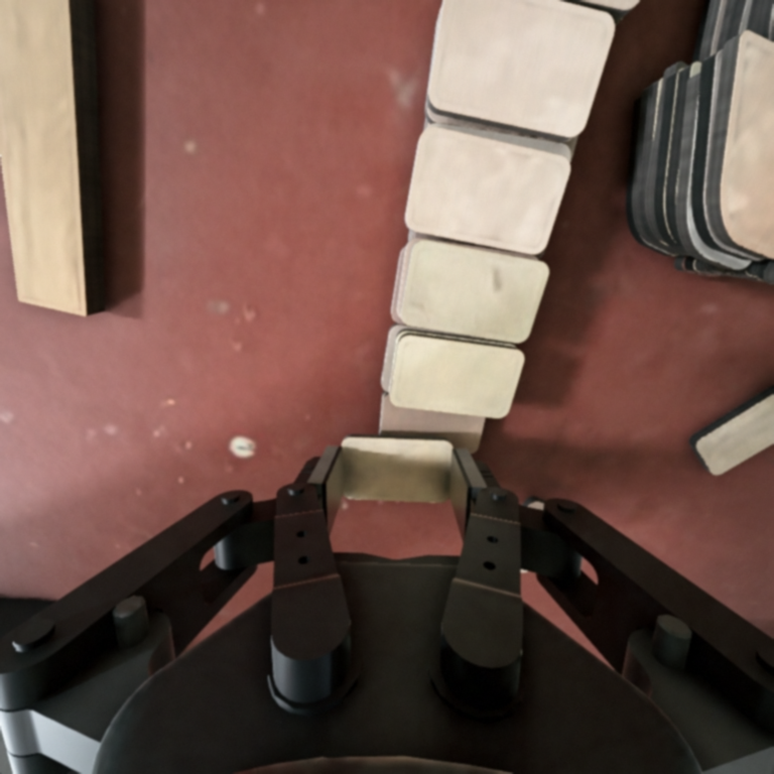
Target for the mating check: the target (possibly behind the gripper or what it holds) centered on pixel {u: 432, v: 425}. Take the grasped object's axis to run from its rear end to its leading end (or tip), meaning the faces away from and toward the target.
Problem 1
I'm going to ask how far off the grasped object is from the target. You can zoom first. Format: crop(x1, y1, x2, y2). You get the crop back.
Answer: crop(300, 300, 610, 610)
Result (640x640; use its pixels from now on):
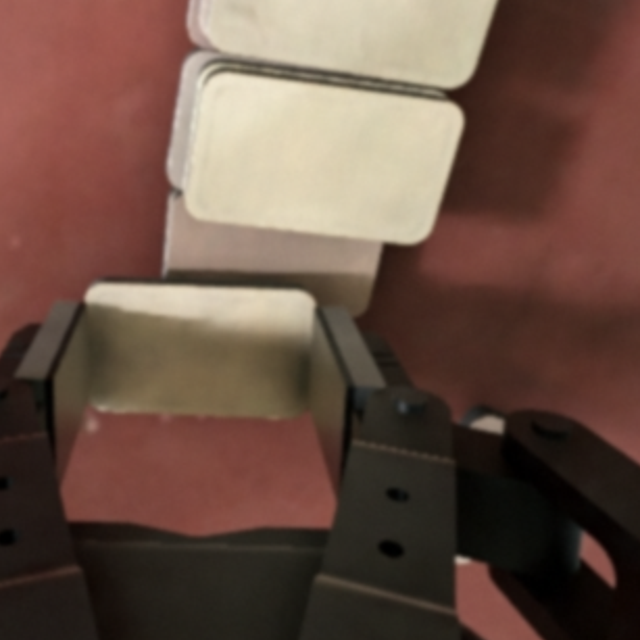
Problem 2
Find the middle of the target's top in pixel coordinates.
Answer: [274, 258]
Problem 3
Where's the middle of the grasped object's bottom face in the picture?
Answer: [199, 342]
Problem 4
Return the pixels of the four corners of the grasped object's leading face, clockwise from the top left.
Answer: [88, 275], [314, 283], [306, 408], [88, 399]
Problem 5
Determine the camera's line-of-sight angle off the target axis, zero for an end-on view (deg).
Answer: 30 deg
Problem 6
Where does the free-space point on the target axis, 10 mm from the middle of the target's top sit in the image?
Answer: [281, 280]
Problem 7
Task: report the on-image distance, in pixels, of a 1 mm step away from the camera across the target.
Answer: 3.9
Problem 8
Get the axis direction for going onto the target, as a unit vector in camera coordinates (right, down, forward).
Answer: [-0.03, -0.38, 0.93]
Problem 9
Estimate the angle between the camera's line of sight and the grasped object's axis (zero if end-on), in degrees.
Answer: 24 deg
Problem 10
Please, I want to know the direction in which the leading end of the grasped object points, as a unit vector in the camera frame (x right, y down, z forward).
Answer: [0.03, -0.19, 0.98]
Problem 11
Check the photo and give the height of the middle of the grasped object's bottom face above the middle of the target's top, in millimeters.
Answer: 12.4 mm
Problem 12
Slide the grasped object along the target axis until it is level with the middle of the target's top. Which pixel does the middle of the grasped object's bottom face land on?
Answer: [195, 311]
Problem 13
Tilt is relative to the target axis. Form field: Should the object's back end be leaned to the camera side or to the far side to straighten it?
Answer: The back end should be leaned 11° to the far side.
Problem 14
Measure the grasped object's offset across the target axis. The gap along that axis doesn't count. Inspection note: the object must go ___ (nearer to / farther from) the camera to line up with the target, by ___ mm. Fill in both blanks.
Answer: Nearer to, 9.8 mm
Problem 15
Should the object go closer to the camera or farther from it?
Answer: Closer
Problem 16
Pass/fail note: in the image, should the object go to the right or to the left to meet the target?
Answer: To the right
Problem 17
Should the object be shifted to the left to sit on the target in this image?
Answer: No
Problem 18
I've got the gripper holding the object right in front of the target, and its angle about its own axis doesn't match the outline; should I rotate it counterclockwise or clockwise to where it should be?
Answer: Rotate it 5° clockwise.
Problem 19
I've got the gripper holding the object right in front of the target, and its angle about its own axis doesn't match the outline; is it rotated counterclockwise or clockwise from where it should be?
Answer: It's rotated 5° counterclockwise from where it should be.
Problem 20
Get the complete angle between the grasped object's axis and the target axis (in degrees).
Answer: 11 deg
